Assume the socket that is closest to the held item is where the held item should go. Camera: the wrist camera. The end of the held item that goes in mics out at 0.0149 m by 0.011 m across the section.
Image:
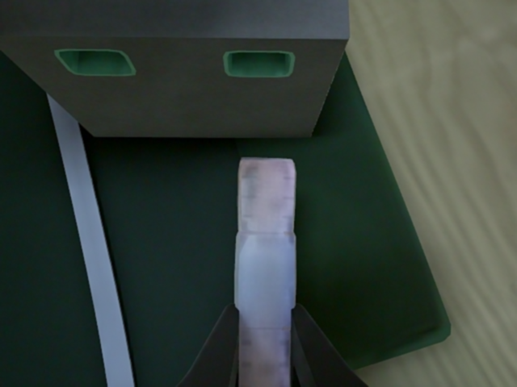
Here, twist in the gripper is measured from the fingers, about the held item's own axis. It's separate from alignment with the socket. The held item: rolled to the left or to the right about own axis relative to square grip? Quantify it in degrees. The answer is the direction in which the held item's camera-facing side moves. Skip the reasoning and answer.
right, 4 degrees

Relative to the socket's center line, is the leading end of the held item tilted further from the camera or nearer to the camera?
nearer

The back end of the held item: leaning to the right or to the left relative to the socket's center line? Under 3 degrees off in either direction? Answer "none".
none

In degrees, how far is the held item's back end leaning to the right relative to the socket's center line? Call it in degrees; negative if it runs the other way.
-1

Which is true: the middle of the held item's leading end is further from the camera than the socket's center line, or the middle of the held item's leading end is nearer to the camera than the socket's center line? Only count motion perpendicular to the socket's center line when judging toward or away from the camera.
further

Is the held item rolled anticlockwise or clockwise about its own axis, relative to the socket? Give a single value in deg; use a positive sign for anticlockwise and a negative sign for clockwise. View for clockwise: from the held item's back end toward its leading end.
-4
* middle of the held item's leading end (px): (266, 159)
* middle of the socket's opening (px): (258, 64)
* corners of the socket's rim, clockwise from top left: (226, 52), (292, 52), (288, 76), (229, 75)

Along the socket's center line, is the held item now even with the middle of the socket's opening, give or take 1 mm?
no
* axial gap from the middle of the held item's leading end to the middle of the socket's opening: 22.2 mm
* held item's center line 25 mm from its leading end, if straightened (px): (266, 254)
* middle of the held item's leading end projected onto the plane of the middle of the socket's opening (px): (266, 82)
